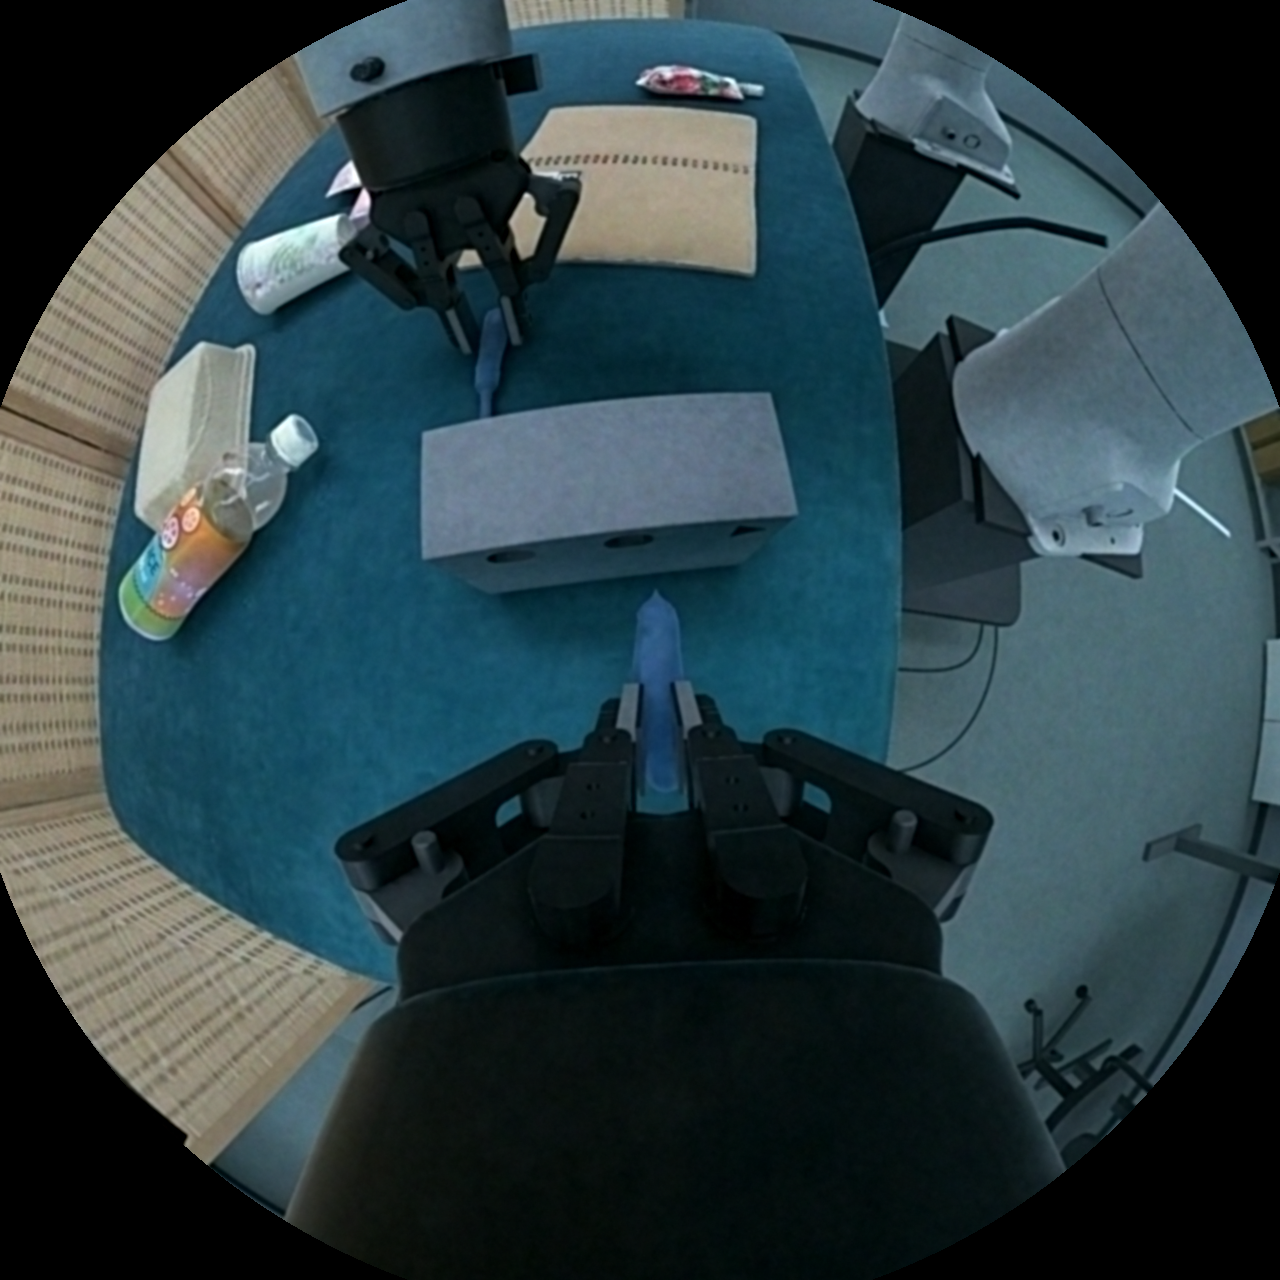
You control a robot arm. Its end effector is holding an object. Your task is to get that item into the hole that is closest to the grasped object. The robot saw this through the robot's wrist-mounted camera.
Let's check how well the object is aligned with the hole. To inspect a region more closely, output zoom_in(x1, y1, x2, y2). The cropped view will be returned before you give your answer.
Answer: zoom_in(560, 500, 840, 780)
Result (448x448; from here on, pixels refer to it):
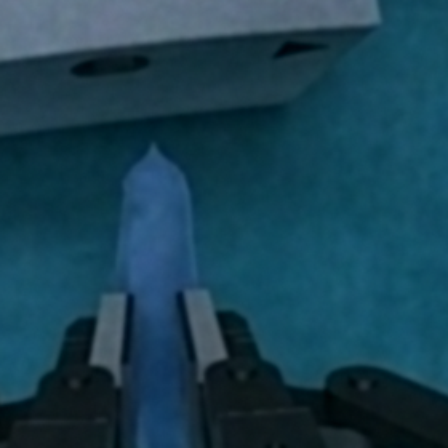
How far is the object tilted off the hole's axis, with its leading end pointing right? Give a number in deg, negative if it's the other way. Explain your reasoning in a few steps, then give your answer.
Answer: Leading end at (153, 141)
50 mm back along its center line: (157, 369)
If it were straight, that would be at (180, 364)
The difference has a component of 23.9 px left
At about 4.6 px/mm, that's 23.9 / 4.6 = 5.2 mm
Its tail end leans asin(5.2 / 50) = 6° that way, so its leading end points right
Answer: 6
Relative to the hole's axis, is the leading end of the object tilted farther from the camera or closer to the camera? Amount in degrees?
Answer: Farther, 9°
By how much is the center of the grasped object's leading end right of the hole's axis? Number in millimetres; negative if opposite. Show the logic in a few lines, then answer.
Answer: Leading end at (153, 141), hole at (111, 66)
Gap along the axis ≈ 18.3 mm
Pushed straight in, it lands at (143, 63)
Its miss has a component of 32.0 px right
Scale that way ≈ 4.42 px/mm
Offset = 32.0 / 4.42 = 7.2 mm
Answer: 7.2
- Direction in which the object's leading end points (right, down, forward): [-0.01, -0.98, 0.19]
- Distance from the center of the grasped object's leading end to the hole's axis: 7.3 mm
